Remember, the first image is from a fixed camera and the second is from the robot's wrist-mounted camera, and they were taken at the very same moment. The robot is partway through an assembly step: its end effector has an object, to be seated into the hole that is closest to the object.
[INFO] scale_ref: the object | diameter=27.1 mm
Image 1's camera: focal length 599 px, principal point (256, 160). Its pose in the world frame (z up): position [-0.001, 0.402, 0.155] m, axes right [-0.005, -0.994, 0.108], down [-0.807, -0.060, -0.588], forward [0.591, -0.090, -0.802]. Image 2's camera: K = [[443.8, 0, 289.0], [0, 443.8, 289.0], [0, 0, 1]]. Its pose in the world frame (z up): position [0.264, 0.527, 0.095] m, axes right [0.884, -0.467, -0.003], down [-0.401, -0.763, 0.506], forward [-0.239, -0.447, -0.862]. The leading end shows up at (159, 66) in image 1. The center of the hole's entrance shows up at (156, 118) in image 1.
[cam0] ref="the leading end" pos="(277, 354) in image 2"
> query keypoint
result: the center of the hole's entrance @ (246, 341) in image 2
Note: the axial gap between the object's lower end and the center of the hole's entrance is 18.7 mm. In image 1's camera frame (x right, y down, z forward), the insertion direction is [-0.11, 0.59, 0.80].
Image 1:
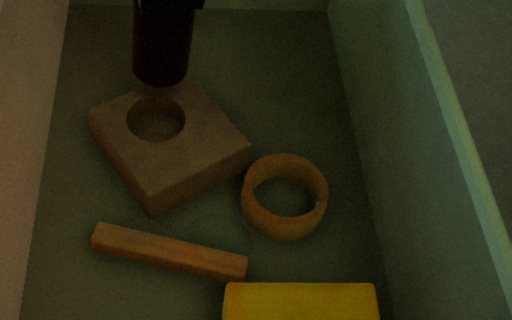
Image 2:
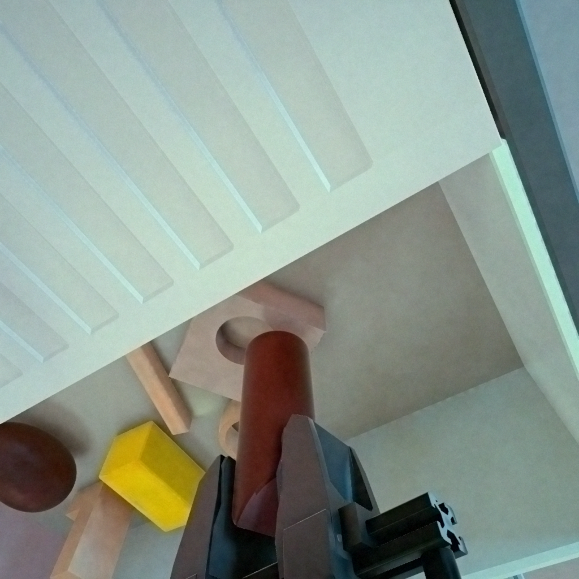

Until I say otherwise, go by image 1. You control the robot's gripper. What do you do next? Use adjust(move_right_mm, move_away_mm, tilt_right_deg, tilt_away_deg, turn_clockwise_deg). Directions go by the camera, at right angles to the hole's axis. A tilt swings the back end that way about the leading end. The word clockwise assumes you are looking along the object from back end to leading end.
adjust(-2.6, -16.5, -4, 1, 0)
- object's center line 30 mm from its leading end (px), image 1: (163, 18)
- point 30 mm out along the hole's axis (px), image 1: (154, 75)
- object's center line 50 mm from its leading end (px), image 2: (277, 458)
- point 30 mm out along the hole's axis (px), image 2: (239, 386)
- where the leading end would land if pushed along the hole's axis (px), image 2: (278, 328)
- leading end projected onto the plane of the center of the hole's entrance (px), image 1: (160, 93)
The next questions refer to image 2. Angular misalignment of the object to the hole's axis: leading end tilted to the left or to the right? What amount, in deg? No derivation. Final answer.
left, 2.1°
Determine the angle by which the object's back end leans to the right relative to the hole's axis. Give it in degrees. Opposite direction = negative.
2.1
